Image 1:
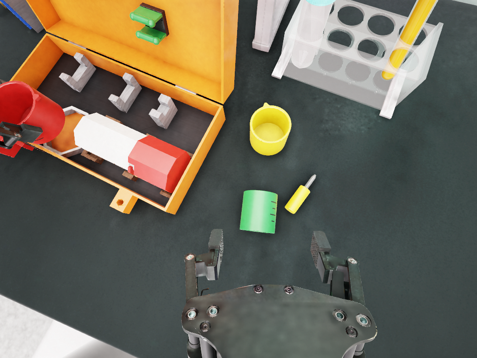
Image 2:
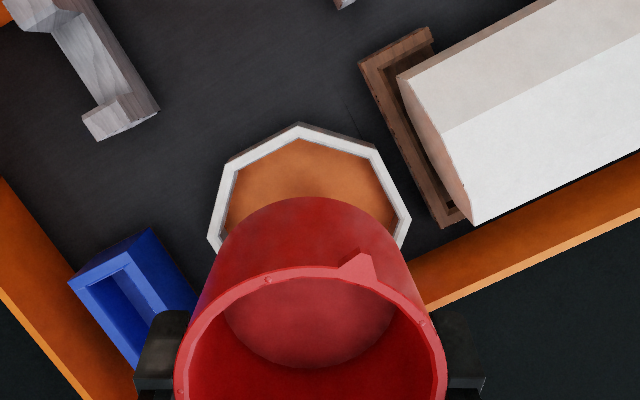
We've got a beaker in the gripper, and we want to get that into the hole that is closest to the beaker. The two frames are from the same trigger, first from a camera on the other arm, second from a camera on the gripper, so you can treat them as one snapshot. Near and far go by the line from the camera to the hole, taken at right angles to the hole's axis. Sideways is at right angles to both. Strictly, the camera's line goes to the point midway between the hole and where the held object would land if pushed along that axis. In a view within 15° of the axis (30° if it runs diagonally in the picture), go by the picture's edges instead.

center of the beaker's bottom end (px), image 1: (42, 122)
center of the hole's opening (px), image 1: (65, 129)
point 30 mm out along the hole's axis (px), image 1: (47, 119)
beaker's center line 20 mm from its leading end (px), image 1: (27, 114)
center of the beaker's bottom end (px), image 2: (309, 288)
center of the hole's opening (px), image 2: (308, 229)
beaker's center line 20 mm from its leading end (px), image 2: (310, 328)
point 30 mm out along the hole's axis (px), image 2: (306, 267)
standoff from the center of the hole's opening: 30.9 mm
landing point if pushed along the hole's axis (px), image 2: (311, 246)
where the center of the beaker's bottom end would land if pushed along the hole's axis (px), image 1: (62, 133)

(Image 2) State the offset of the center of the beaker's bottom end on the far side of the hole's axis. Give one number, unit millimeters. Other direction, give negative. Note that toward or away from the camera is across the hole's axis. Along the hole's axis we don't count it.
6.2

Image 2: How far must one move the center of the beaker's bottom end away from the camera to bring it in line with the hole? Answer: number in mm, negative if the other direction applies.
-6.2

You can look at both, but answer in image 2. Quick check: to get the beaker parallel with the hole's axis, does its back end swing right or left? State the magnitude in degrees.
2° left

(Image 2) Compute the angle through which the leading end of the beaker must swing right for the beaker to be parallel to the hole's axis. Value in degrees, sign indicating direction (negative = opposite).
2
